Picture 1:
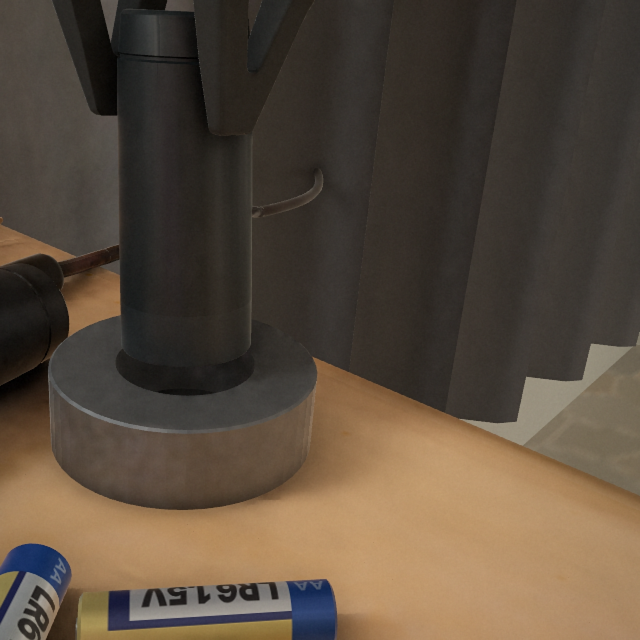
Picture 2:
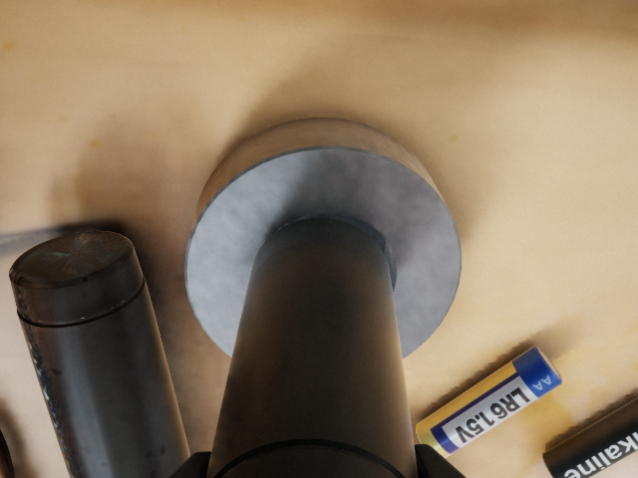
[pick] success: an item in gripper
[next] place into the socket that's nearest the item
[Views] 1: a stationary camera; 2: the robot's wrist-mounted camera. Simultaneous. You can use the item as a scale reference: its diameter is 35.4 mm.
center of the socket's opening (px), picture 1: (186, 361)
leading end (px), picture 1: (186, 343)
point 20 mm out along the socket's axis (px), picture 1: (188, 294)
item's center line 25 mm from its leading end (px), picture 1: (186, 256)
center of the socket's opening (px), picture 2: (325, 278)
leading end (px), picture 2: (320, 280)
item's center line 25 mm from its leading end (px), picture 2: (318, 335)
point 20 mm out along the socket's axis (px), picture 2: (331, 322)
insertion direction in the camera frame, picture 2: [-0.07, -0.47, 0.88]
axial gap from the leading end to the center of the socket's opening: 4 mm
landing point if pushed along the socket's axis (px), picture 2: (319, 272)
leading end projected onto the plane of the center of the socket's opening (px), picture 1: (186, 357)
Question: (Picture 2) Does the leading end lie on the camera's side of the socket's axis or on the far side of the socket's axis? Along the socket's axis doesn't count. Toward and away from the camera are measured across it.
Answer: camera's side
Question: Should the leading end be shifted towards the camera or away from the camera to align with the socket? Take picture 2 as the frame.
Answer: away
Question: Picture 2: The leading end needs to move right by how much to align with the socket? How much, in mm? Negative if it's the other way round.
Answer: 1
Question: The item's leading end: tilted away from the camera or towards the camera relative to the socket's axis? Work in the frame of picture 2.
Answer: away
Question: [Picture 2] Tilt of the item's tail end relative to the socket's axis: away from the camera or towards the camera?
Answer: towards
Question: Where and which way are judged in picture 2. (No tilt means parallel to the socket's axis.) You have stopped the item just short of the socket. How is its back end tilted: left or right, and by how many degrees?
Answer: Left, 5°
